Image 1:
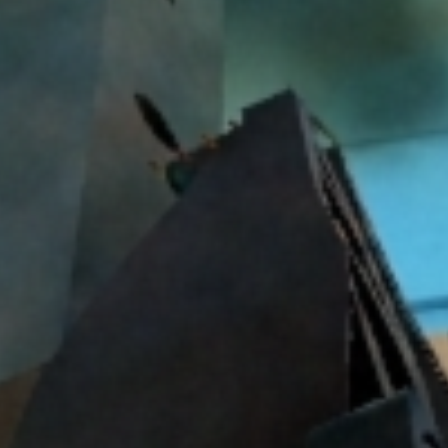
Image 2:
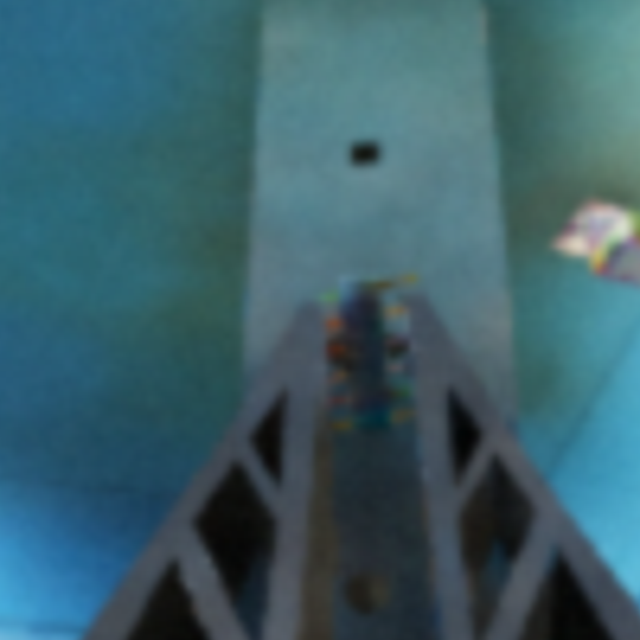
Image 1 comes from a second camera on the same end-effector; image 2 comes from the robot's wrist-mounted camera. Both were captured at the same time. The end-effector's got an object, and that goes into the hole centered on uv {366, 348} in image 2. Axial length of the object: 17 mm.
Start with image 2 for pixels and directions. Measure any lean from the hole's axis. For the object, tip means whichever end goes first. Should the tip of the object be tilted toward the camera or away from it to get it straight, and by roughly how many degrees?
Away from the camera, 7°
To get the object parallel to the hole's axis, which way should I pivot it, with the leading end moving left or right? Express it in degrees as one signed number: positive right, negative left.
5
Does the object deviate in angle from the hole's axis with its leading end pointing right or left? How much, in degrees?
left, 5 degrees
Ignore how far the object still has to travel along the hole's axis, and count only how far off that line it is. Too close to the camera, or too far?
Too close.
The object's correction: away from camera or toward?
Away from the camera.
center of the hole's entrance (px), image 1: (159, 125)
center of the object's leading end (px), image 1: (168, 191)
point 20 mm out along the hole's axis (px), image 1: (323, 47)
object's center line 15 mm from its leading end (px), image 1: (300, 125)
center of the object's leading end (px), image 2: (379, 426)
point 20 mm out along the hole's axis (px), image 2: (336, 200)
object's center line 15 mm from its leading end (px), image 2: (370, 301)
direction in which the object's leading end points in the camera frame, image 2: [0.11, 0.65, 0.75]
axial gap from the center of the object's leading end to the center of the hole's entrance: 0.8 mm
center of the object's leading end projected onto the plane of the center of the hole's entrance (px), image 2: (380, 431)
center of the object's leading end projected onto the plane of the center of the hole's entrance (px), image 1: (161, 194)
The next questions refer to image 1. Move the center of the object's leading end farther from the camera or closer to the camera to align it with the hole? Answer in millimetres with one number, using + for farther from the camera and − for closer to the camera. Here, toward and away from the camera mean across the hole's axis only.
6.7
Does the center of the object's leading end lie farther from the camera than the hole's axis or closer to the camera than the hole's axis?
closer
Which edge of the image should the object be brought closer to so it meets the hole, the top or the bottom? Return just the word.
top
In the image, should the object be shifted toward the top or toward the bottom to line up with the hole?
Toward the top
